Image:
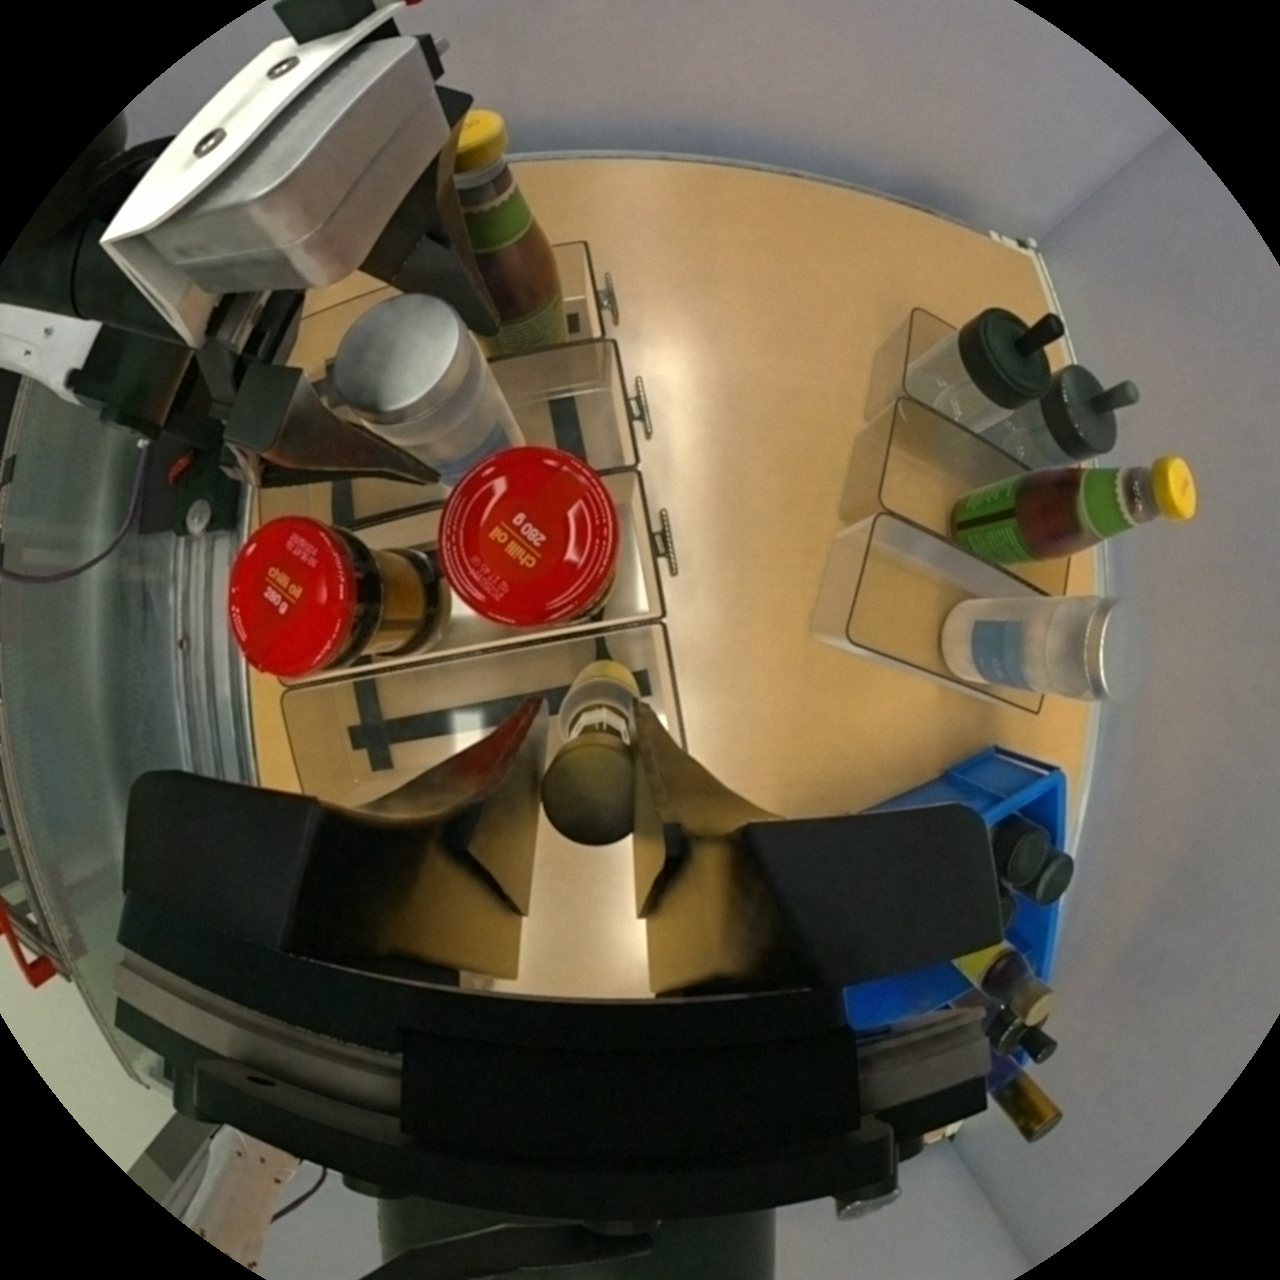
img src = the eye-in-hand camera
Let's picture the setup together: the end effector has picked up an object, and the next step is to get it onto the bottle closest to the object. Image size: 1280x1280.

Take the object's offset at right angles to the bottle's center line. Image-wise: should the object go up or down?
Up

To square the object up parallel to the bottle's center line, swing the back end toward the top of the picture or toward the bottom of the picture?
Down

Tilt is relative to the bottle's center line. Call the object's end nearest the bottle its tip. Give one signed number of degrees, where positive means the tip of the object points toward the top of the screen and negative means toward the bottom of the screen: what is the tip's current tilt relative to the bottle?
-4.3
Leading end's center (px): [596, 779]
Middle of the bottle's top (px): [599, 746]
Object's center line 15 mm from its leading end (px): [595, 793]
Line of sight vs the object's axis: 13.8°
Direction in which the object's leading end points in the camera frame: [-0.05, 0.03, 1.00]
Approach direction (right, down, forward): [-0.05, -0.04, 1.00]
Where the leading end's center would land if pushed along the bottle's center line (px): [599, 751]
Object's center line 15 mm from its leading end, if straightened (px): [595, 797]
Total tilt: 4.3°
